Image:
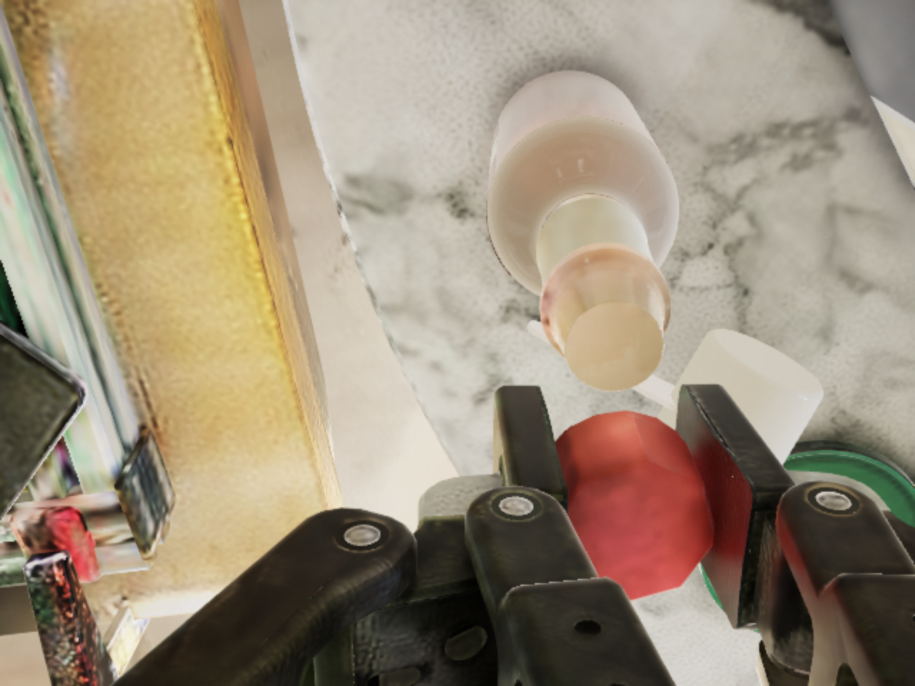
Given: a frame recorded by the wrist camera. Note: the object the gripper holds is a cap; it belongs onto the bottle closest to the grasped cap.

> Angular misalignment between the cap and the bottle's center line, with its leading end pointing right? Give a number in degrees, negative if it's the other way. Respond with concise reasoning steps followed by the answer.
Leading end at (614, 478)
10 mm back along its center line: (626, 517)
If it were straight, that would be at (620, 513)
The difference has a component of 4.5 px right
At about 6.87 px/mm, that's 4.5 / 6.87 = 0.7 mm
Its tail end leans asin(0.7 / 10) = 4° that way, so its leading end points left
Final answer: -4
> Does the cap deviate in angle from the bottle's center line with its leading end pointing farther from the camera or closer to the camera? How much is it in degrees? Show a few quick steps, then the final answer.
Leading end at (614, 478)
10 mm back along its center line: (626, 517)
If it were straight, that would be at (620, 513)
The difference has a component of 5.0 px farther from the camera
At about 5.83 px/mm, that's 5.0 / 5.83 = 0.9 mm
Its tail end leans asin(0.9 / 10) = 5° that way, so its leading end points closer to the camera
Final answer: 5° closer
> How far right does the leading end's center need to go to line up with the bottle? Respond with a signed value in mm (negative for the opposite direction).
4.3
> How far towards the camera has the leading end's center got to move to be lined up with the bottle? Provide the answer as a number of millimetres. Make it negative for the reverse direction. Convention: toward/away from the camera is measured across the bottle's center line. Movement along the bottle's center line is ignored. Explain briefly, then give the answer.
Leading end at (614, 478), bottle at (614, 347)
Gap along the axis ≈ 34.9 mm
Pushed straight on, it lands at (597, 383)
Its miss has a component of 31.6 px farther from the camera
Scale that way ≈ 4.92 px/mm
Offset = 31.6 / 4.92 = 6.4 mm
Final answer: 6.4
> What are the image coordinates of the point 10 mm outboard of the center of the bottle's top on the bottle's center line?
(619, 370)
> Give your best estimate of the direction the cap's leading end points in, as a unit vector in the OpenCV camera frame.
[-0.04, -0.45, 0.89]
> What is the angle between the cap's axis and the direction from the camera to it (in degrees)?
36
